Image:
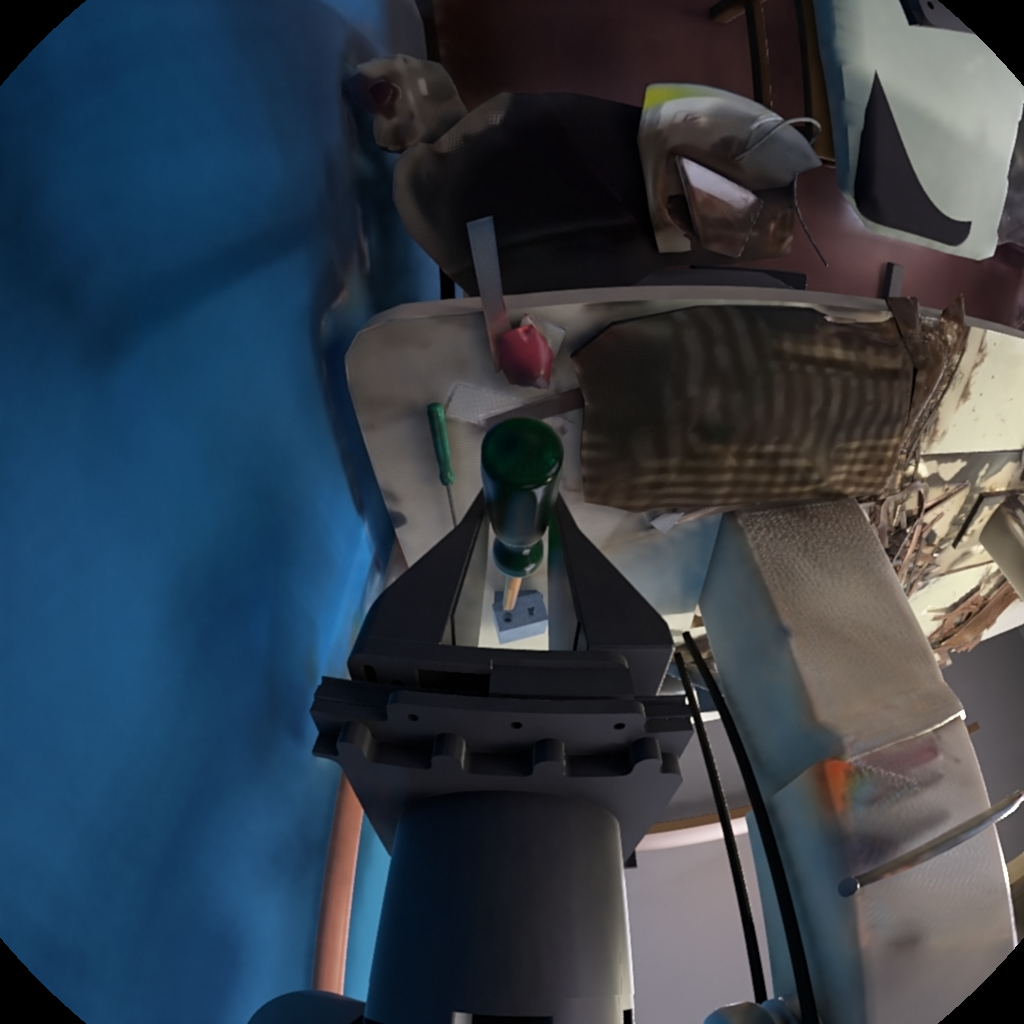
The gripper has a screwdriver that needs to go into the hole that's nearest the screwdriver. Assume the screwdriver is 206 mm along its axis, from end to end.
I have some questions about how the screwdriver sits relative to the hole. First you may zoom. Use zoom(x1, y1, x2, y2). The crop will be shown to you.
zoom(470, 560, 570, 660)
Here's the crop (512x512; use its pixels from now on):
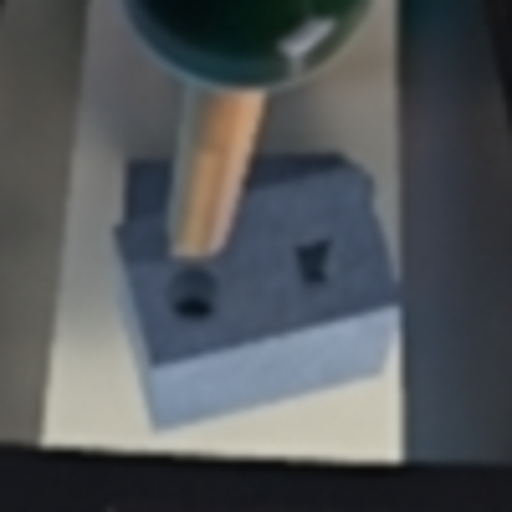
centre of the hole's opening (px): (192, 293)
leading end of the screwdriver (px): (193, 250)
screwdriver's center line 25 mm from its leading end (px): (195, 208)
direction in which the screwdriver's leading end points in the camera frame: [-0.02, 0.41, 0.91]
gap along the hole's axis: 1 mm
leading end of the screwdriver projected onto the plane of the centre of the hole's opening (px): (193, 253)

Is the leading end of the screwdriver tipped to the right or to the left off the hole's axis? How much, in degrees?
0°

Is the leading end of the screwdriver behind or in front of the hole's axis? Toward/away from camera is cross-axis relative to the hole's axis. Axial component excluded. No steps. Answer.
behind

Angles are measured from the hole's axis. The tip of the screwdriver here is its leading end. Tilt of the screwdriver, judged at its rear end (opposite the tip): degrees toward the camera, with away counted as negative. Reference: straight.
5°
